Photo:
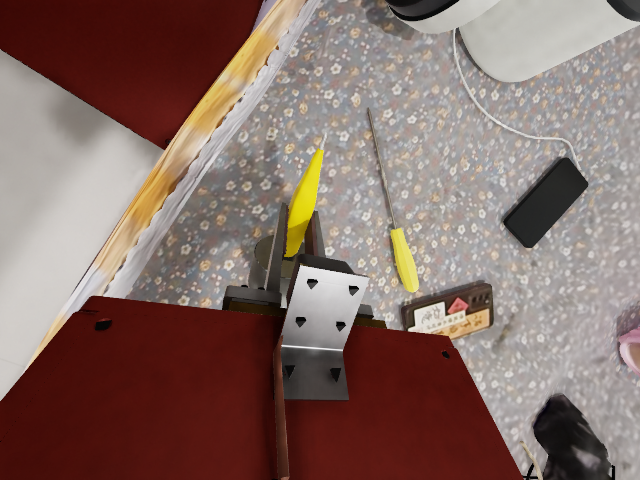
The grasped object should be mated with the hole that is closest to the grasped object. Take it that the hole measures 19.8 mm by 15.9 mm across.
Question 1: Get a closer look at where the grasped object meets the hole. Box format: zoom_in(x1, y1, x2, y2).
zoom_in(220, 210, 320, 310)
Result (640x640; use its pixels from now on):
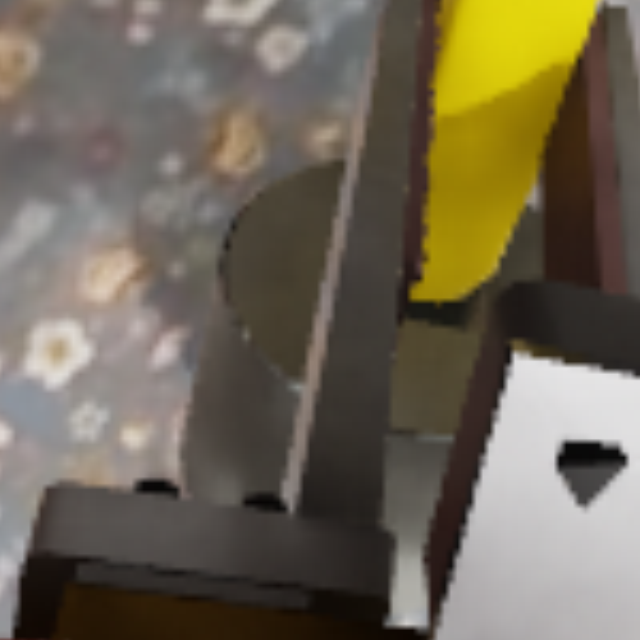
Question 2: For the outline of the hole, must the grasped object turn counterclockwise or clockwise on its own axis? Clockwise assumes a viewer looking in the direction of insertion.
Clockwise
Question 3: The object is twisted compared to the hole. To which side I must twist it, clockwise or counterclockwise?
Clockwise
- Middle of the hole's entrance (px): (423, 284)
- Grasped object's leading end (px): (424, 277)
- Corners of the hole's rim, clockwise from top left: (363, 234), (490, 262), (486, 335), (352, 307)
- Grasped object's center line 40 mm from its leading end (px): (495, 61)
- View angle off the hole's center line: 47.7°
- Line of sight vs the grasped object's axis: 48.4°
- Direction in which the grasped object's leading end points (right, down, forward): [-0.32, 0.75, 0.58]
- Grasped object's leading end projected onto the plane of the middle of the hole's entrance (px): (422, 283)
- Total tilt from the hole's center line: 0.5°
